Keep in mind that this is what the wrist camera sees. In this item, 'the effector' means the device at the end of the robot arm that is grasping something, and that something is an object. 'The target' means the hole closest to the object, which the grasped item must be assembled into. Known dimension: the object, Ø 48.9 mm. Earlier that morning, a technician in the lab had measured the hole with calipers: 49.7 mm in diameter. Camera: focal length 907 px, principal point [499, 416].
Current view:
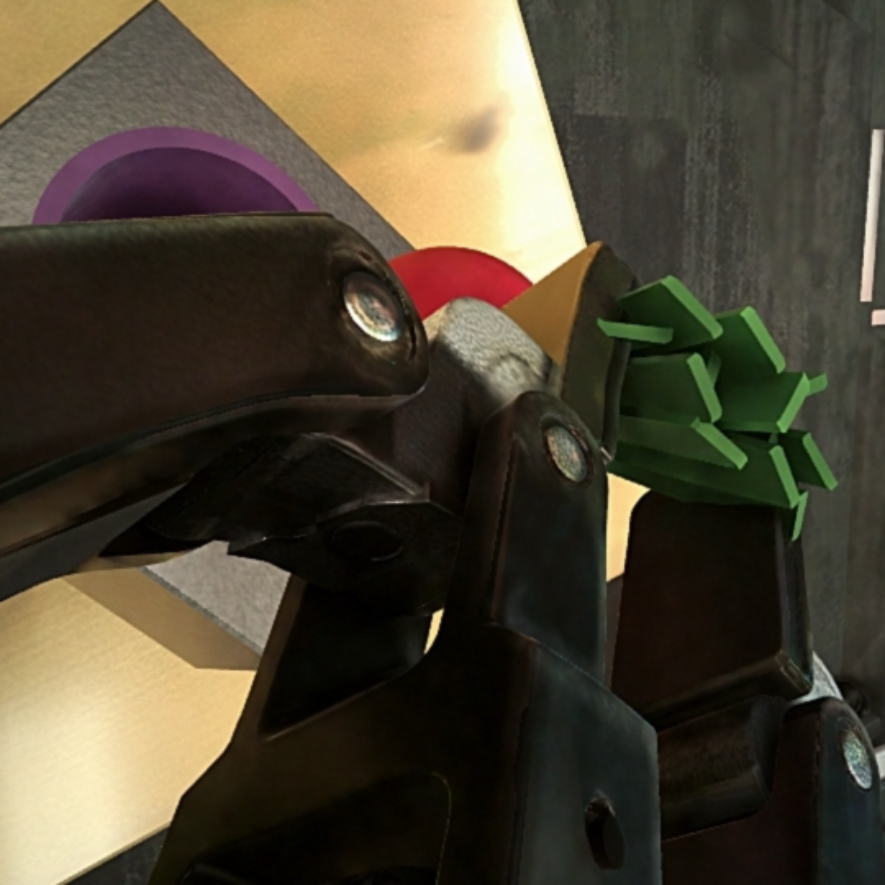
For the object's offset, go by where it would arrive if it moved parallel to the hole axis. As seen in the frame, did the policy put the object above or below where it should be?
Below
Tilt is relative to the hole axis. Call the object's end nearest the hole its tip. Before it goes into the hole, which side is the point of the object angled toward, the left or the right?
It's angled toward the right.
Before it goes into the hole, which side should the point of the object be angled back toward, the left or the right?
It should be angled back toward the left.
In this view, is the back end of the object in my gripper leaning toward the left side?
Yes
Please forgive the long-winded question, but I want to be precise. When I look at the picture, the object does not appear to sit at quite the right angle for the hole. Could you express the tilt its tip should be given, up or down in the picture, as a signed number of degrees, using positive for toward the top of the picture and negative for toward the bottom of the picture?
-15.0°
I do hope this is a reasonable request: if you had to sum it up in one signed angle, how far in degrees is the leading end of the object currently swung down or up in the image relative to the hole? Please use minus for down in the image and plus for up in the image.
+15.0°
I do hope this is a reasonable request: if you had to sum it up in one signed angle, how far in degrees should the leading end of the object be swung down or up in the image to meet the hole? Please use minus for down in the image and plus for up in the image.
-15.0°
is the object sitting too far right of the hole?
yes
